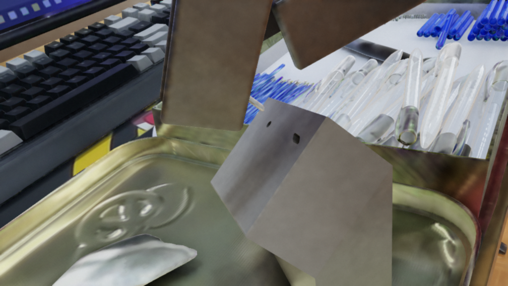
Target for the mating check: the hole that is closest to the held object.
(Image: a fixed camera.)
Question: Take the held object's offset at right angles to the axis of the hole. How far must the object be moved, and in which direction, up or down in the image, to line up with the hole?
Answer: 1.7 mm down
